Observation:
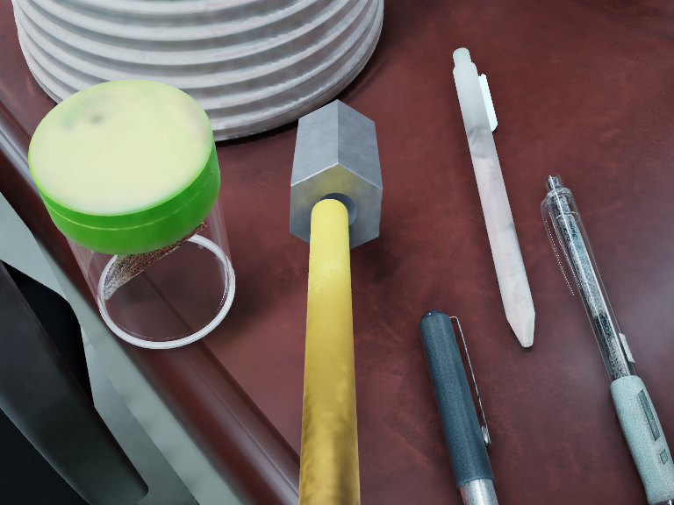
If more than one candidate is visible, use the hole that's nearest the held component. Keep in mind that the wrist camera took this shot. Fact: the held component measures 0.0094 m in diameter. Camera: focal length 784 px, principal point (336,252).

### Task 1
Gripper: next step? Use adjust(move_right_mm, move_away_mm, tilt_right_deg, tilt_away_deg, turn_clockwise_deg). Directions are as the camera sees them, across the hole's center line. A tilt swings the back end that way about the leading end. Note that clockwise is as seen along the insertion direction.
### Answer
adjust(1.5, -0.1, 0, -1, 0)
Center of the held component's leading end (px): (329,215)
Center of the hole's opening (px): (335,211)
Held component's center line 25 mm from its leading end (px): (329,265)
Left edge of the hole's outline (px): (314,211)
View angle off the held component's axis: 27 degrees
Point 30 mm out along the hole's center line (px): (335,269)
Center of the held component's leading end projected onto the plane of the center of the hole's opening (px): (329,212)
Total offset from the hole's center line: 1.5 mm
